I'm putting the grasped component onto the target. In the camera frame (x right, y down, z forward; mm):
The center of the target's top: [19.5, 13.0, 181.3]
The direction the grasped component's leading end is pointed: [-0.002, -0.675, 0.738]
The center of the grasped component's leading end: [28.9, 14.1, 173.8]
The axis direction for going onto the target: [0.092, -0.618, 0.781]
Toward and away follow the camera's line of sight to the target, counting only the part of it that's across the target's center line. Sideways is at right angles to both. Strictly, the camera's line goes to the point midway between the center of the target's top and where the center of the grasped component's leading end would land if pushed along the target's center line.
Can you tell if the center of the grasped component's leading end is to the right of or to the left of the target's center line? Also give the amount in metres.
0.0103 m right

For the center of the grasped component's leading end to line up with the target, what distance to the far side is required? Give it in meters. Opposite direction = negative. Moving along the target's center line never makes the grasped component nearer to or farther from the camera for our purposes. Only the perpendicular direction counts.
0.0028

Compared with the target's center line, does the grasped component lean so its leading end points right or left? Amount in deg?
5° left

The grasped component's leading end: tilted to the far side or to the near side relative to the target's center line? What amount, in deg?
5° to the near side
